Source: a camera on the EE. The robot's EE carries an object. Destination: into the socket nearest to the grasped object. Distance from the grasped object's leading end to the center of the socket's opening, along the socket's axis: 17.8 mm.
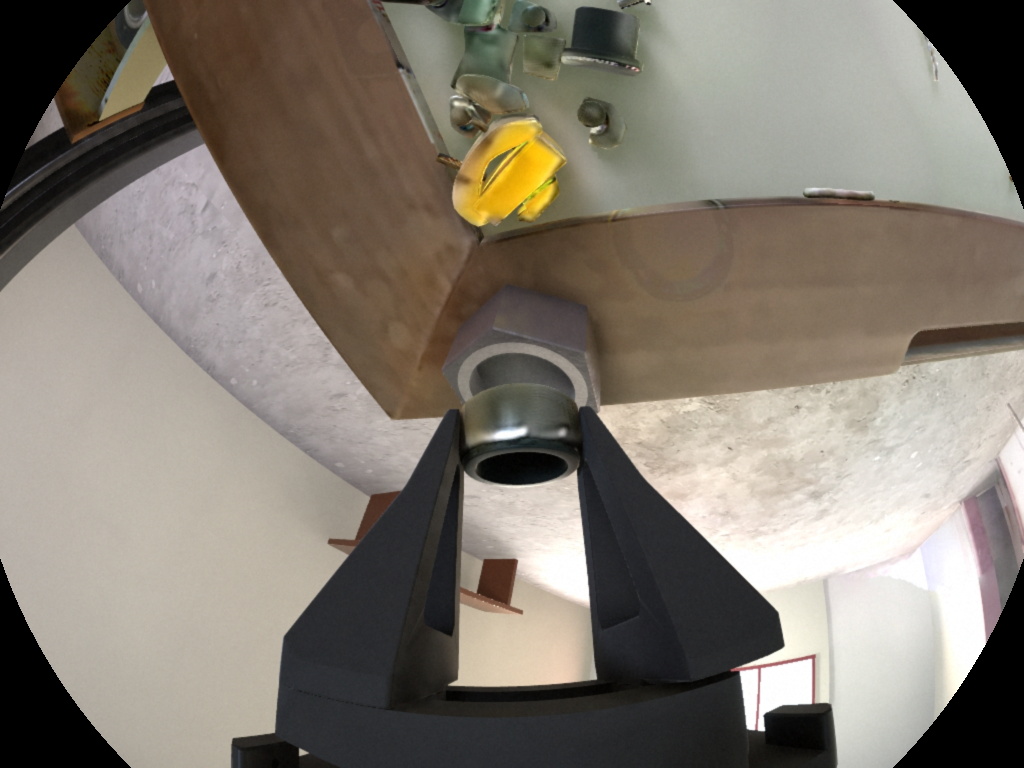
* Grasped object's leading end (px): x=519, y=414
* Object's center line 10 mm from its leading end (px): x=520, y=444
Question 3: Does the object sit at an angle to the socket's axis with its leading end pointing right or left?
Left
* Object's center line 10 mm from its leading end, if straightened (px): x=513, y=441
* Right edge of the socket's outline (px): x=573, y=403
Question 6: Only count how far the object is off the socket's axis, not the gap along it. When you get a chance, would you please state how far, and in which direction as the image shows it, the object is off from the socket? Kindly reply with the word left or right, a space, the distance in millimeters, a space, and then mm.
right 1 mm
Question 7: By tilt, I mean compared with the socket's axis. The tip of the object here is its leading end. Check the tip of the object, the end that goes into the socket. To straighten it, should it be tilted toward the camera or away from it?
Away from it
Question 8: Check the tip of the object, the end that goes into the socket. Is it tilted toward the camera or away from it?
Toward the camera
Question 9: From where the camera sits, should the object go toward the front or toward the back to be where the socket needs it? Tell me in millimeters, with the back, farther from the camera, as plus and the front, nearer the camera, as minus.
+11 mm
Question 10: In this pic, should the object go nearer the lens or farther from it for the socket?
Farther
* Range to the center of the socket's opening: 13.1 cm
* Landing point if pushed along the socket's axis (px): x=527, y=372
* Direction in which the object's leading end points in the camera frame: [-0.03, -0.83, 0.56]
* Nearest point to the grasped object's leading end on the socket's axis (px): x=513, y=433
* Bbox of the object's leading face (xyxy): [460, 380, 577, 439]
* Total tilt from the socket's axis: 14°
